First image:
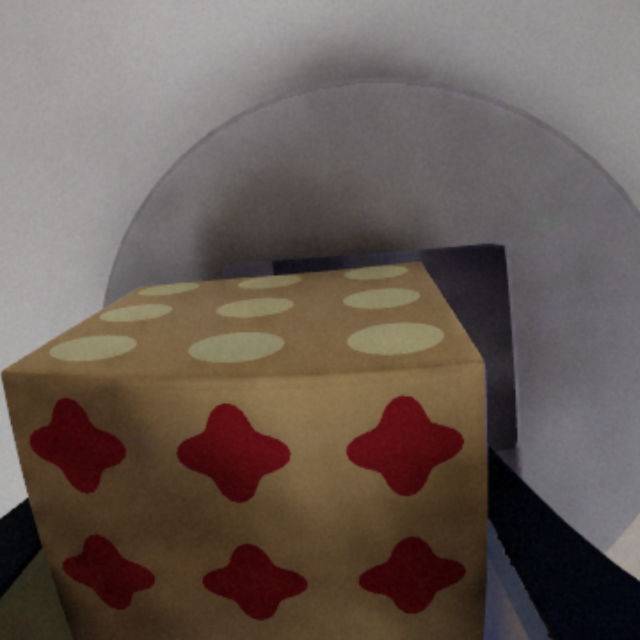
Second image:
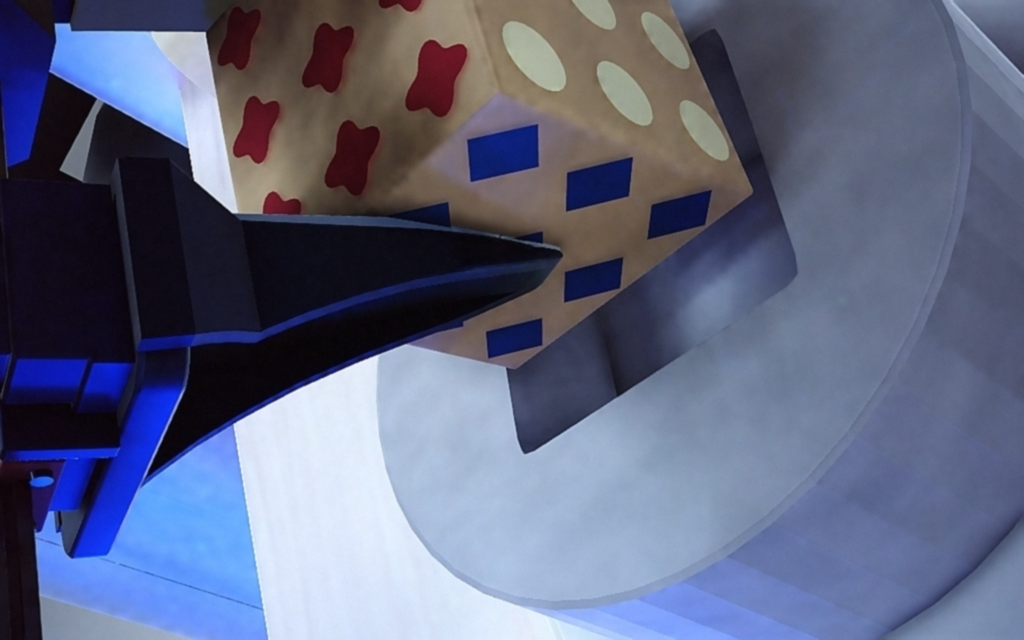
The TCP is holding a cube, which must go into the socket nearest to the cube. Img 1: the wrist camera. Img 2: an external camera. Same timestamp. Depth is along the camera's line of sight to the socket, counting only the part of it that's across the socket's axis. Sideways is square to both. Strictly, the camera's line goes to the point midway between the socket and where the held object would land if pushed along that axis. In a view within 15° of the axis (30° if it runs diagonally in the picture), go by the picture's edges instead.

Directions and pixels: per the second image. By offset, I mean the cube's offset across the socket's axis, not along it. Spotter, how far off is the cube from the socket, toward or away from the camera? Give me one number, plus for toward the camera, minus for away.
-13 mm

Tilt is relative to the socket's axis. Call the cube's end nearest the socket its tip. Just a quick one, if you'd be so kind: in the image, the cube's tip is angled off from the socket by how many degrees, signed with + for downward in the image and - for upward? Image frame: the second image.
-9°

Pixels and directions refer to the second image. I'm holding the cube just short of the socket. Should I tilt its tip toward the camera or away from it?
Toward the camera.

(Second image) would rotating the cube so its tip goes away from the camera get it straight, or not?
no

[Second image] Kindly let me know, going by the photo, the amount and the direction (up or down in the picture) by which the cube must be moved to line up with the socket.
Down, 8 mm

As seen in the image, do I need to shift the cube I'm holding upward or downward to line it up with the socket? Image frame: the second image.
downward
